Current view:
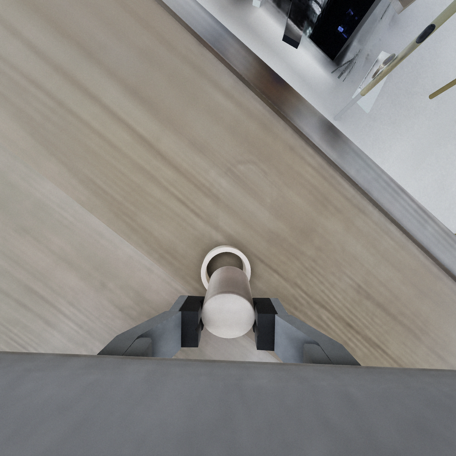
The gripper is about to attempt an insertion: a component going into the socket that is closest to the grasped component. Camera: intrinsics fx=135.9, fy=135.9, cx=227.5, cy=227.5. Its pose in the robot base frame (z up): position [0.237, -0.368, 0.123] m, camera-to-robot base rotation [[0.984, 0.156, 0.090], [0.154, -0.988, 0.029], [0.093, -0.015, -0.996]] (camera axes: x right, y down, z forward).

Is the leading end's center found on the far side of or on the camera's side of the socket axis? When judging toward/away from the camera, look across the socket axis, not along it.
Far side
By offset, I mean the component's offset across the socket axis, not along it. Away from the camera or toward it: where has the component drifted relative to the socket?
Away from it
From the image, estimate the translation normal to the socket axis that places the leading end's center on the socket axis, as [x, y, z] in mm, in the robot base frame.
[-2.3, 5.2, 0.0]
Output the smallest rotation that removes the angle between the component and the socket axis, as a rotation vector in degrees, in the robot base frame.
[-15, 5, 0]
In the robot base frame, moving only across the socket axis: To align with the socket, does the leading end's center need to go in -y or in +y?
+y
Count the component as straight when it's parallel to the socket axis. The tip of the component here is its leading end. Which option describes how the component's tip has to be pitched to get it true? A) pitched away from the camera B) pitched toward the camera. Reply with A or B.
A
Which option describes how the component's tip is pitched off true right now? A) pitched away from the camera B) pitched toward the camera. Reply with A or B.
B
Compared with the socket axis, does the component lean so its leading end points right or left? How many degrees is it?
Right, 10°
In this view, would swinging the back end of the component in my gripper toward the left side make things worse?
Yes
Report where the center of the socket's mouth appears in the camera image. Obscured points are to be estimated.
(226, 272)
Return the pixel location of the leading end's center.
(229, 283)
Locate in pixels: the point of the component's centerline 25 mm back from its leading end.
(228, 311)
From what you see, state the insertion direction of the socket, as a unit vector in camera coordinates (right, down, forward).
[-0.09, 0.01, 1.00]
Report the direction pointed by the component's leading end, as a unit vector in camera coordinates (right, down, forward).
[0.03, -0.22, 0.97]
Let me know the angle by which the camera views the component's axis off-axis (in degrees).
35°
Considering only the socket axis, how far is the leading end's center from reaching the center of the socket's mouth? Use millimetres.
8.1 mm
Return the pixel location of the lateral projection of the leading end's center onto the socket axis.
(227, 276)
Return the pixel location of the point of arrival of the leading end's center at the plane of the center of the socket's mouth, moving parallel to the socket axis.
(228, 279)
